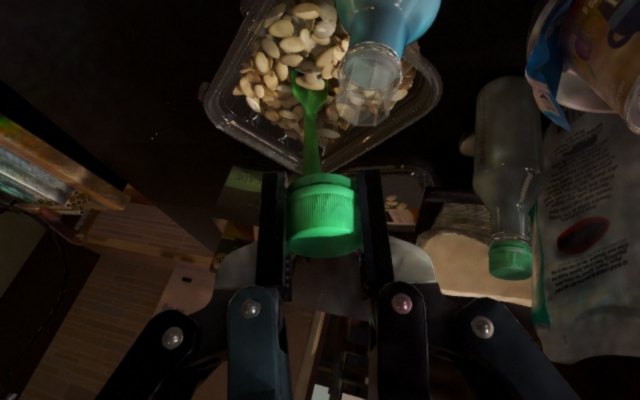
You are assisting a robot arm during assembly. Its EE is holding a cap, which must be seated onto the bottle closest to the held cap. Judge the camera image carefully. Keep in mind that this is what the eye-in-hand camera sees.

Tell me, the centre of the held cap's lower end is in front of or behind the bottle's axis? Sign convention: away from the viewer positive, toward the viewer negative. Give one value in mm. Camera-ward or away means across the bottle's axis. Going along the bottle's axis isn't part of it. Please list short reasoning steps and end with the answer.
Leading end at (322, 193), bottle at (361, 108)
Gap along the axis ≈ 36.5 mm
Pushed straight on, it lands at (344, 112)
Its miss has a component of 8.2 px away from the viewer
Scale that way ≈ 1.84 px/mm
Offset = 8.2 / 1.84 = 4.5 mm
Answer: 4.5
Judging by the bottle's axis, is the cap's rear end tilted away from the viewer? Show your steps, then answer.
Leading end at (322, 193)
10 mm back along its center line: (323, 219)
If it were straight, that would be at (315, 219)
The difference has a component of 0.6 px toward the viewer
At about 1.25 px/mm, that's 0.6 / 1.25 = 0.5 mm
Its rear end leans asin(0.5 / 10) = 3° that way, so its leading end points away from the viewer
Answer: No
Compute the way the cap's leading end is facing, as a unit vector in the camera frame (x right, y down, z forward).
[-0.03, -0.87, 0.49]
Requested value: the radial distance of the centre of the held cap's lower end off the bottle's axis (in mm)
7.6 mm
